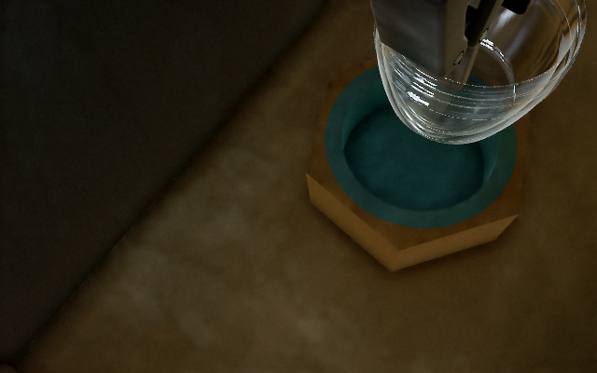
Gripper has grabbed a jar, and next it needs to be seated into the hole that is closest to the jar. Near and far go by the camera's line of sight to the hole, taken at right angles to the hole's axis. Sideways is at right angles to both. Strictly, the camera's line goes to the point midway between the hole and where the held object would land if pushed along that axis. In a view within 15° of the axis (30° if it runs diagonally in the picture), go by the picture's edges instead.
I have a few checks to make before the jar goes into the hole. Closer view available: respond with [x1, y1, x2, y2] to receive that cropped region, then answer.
[277, 0, 597, 320]
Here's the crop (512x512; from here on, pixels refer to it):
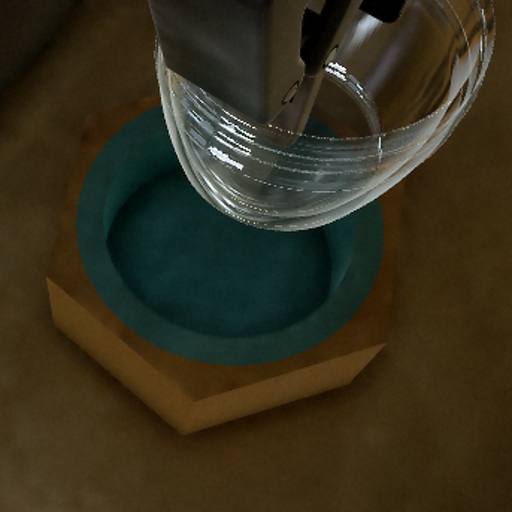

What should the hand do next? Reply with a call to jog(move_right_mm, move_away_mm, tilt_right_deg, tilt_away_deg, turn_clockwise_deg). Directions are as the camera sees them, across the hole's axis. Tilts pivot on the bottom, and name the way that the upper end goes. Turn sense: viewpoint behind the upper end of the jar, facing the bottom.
jog(-7.7, -25.2, -1, -2, 0)

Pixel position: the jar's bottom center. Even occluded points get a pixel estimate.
(277, 143)

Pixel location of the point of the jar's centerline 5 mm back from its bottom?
(280, 135)

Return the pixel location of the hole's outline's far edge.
(260, 118)

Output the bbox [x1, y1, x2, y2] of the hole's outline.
[104, 114, 354, 337]

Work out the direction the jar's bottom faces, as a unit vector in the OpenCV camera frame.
[0.05, 0.38, 0.92]

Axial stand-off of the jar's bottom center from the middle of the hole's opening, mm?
12.2 mm

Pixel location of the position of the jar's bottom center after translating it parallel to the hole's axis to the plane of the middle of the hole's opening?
(270, 162)

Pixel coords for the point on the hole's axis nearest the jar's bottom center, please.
(232, 203)

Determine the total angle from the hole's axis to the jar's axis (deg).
2
